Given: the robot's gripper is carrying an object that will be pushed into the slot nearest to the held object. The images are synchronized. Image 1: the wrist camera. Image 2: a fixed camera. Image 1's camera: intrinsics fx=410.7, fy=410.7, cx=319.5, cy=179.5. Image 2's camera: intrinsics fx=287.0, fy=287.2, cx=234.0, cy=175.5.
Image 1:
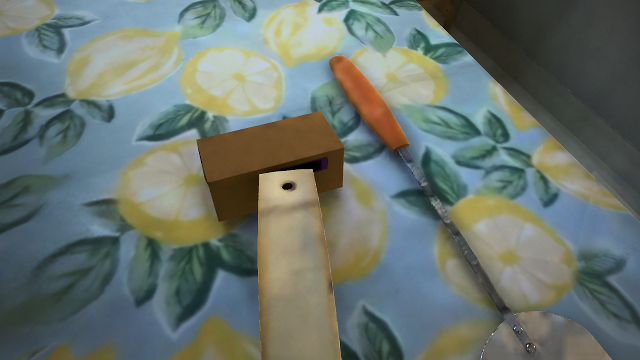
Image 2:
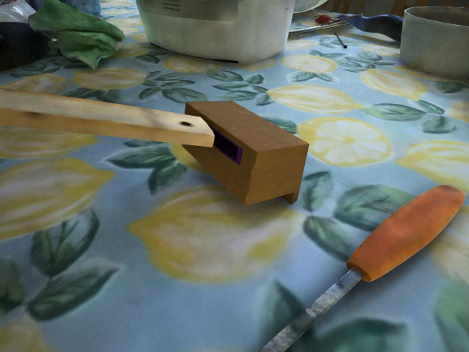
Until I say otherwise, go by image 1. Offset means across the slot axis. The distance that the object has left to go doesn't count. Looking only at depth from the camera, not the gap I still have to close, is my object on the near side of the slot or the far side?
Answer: It's on the near side.
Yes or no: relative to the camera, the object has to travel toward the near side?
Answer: No
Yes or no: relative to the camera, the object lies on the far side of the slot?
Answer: No
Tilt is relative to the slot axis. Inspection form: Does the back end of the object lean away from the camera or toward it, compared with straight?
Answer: The back end leans 10.4° toward the camera.
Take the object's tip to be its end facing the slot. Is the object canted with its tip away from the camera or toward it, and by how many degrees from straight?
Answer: Tip away from the camera, 10.4°
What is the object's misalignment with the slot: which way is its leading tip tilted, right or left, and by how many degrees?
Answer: Right, 11.3 degrees
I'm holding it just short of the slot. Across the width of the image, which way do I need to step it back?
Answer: To the right.
